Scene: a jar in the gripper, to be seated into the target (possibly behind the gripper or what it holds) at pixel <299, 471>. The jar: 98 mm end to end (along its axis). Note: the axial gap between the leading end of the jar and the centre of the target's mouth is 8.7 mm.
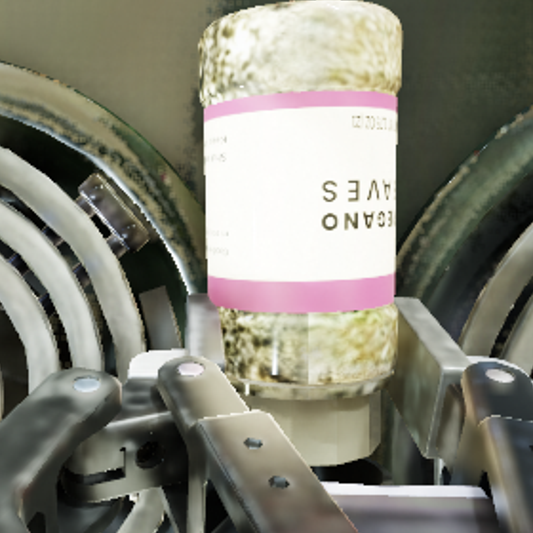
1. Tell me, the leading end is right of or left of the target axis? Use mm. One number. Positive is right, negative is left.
0.2
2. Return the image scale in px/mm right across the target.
4.1
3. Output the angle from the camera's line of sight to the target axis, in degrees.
71°
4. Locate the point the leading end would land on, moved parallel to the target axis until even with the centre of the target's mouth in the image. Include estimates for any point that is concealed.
(300, 471)
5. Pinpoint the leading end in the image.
(299, 437)
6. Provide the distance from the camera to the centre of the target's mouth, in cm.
17.7 cm
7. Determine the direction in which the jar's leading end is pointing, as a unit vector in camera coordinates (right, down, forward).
[0.03, 0.99, 0.13]
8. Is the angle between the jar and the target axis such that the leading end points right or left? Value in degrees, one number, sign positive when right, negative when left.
-1
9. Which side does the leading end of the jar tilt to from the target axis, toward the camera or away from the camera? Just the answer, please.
away
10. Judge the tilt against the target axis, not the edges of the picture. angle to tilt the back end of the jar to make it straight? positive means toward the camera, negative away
-3°
